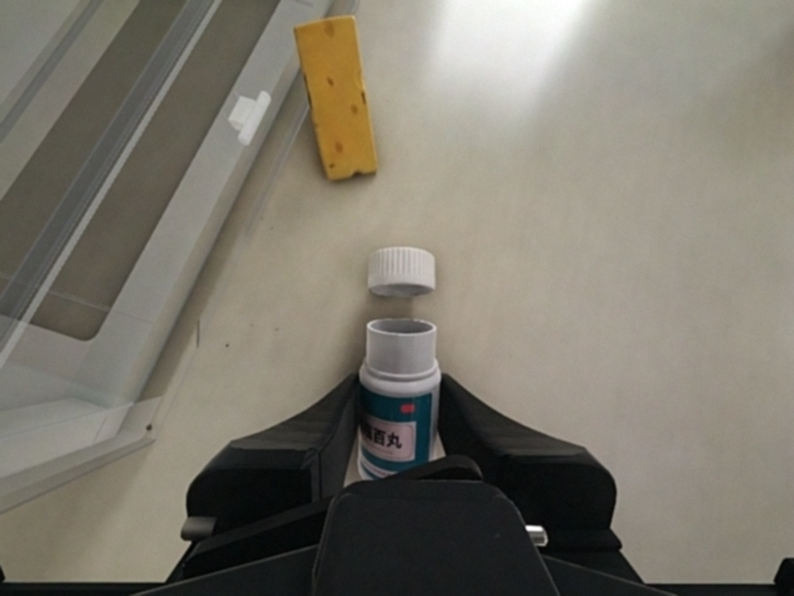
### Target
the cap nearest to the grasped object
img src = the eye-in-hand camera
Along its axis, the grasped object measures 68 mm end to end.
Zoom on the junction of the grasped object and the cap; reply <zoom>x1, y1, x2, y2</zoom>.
<zoom>230, 186, 640, 596</zoom>
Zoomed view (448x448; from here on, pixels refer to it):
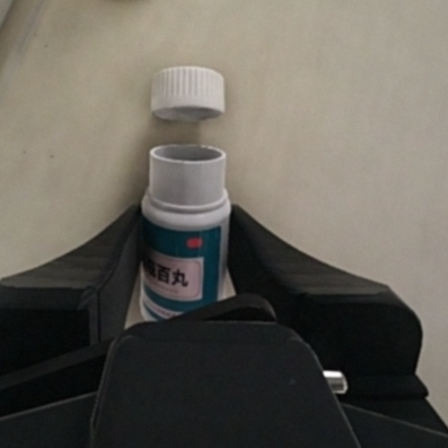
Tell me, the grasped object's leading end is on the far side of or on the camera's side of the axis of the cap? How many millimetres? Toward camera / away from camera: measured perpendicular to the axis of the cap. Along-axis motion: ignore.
Unclear from this view: probably between 20.0 mm to the camera's side and 8.0 mm to the camera's side. I'd look again from closer, or from another side.
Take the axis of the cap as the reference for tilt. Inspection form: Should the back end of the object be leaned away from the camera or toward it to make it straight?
The back end should be leaned 16° toward the camera.
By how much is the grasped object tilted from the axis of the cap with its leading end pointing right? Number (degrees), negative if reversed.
+1
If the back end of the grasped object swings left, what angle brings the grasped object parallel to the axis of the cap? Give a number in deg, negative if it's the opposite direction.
-1
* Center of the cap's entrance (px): (187, 114)
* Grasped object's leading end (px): (187, 152)
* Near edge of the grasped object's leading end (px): (187, 162)
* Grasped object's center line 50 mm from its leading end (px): (183, 266)
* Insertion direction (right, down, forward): [0.02, -0.99, 0.17]
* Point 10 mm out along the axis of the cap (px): (187, 134)
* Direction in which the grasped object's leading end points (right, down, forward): [0.03, -0.99, -0.12]
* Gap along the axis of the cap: 19.6 mm
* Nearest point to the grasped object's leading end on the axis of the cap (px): (186, 154)
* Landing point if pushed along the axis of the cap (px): (188, 105)
